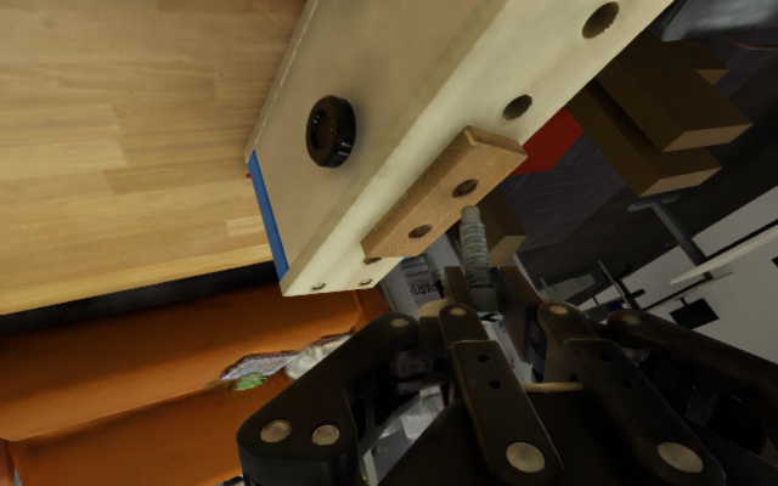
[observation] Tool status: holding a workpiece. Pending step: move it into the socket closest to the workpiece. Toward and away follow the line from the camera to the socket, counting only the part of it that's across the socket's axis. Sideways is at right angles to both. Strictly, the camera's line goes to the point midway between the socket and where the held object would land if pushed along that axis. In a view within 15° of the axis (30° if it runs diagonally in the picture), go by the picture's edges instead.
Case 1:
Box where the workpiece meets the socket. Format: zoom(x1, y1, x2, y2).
zoom(390, 130, 530, 270)
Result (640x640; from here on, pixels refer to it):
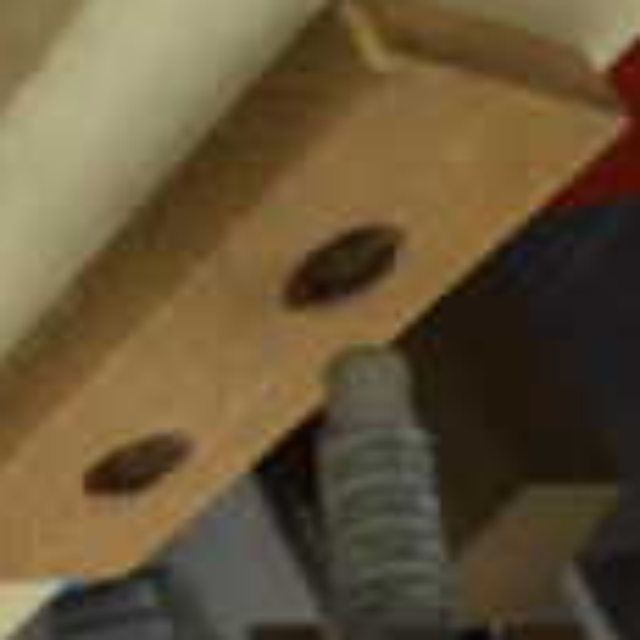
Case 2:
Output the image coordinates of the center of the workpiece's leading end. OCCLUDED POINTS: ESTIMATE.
(363, 365)
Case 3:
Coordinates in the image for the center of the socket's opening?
(343, 269)
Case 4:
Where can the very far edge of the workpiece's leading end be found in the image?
(372, 386)
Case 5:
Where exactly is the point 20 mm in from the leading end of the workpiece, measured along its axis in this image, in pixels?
(384, 539)
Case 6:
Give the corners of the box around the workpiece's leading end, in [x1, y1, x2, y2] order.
[321, 342, 405, 387]
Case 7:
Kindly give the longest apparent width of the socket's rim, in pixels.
129
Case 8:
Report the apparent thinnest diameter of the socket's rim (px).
57
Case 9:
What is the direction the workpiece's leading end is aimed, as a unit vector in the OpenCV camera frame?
[0.00, -0.88, 0.47]
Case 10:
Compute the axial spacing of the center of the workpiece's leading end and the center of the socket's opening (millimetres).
11
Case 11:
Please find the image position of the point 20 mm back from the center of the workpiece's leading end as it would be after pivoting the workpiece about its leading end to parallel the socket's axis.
(455, 529)
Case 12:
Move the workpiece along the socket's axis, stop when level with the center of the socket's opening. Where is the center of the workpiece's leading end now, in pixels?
(317, 282)
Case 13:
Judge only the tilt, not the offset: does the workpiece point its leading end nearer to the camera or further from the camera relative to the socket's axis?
Further
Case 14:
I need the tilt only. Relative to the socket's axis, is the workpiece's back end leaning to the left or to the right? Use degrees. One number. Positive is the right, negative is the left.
-18
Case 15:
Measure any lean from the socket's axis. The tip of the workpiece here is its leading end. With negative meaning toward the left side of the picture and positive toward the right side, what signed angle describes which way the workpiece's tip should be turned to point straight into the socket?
-18°
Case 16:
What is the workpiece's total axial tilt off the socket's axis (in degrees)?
21
